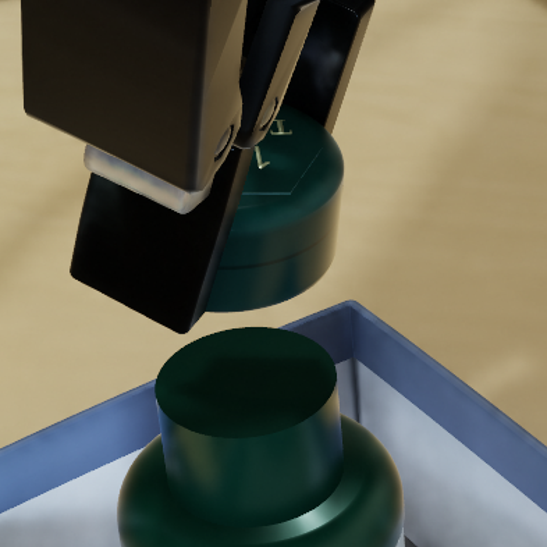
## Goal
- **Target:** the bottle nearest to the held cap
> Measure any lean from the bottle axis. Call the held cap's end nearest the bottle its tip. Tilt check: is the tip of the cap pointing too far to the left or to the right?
left
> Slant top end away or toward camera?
away
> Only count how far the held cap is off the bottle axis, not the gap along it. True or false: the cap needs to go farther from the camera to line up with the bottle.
False
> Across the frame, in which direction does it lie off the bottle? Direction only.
left
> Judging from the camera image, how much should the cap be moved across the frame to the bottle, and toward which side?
2.2 mm toward the right
